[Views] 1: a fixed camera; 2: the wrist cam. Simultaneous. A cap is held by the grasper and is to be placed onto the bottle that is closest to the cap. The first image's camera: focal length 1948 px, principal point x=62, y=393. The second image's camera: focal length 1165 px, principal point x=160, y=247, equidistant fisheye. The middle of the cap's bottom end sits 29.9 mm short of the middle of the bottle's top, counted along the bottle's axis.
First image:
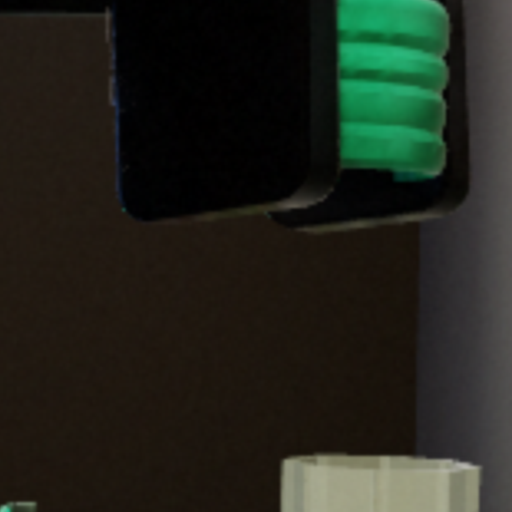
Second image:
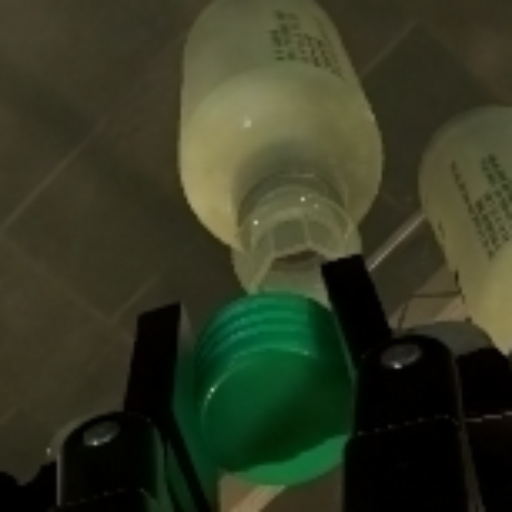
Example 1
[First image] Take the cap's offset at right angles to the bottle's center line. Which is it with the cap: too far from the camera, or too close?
Too close to the camera, 3.1 mm.
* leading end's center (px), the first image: x=317, y=174
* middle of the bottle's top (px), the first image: x=380, y=462
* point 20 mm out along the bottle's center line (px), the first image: x=386, y=272
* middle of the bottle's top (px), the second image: x=304, y=292
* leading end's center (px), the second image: x=273, y=360
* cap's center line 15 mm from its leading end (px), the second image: x=278, y=412
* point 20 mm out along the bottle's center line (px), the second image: x=313, y=346
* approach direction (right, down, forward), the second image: [0.03, -0.42, 0.91]
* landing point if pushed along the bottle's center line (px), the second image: x=264, y=276
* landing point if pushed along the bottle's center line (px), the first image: x=309, y=462
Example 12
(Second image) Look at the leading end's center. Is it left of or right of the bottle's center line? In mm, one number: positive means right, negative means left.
-6.7
